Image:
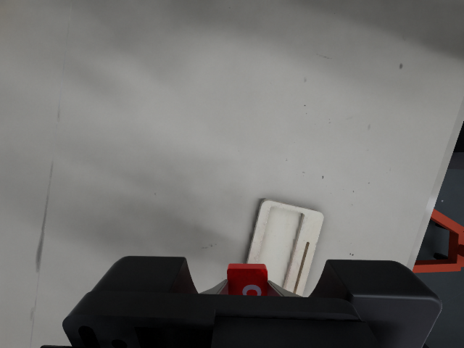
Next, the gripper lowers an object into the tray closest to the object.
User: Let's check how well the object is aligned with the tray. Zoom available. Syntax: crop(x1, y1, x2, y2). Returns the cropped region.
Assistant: crop(160, 128, 380, 348)
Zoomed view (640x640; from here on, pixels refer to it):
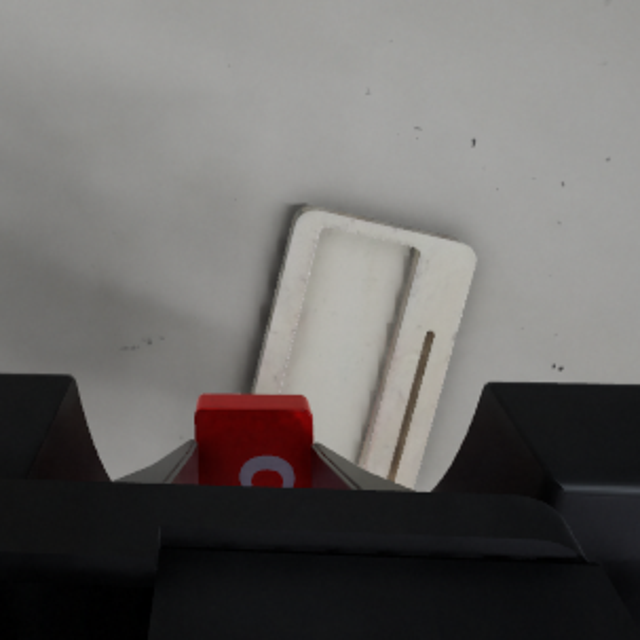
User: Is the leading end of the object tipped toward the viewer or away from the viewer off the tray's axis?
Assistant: away
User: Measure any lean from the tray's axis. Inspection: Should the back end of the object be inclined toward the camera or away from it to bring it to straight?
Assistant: The back end should be inclined 7.1° away from the camera.
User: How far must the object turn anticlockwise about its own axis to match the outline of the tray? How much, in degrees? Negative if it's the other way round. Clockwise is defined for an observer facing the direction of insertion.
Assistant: -14.0
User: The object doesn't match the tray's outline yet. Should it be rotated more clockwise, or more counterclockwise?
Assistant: It should be rotated more clockwise.
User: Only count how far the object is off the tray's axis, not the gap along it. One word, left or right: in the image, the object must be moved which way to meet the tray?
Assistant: right
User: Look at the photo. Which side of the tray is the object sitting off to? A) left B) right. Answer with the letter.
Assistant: A
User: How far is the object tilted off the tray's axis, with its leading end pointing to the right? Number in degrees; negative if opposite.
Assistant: -1.4
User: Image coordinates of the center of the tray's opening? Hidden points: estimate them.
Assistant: (334, 380)
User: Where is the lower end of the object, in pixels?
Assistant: (253, 451)
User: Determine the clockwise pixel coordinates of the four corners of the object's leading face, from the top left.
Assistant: (196, 392), (308, 393), (311, 510), (199, 508)
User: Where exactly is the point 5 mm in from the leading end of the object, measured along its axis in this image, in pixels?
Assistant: (254, 461)
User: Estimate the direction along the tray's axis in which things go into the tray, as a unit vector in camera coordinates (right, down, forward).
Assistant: [0.06, -0.08, 0.99]
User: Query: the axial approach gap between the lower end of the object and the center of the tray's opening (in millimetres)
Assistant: 36
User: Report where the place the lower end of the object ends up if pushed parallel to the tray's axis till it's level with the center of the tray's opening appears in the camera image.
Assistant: (251, 381)
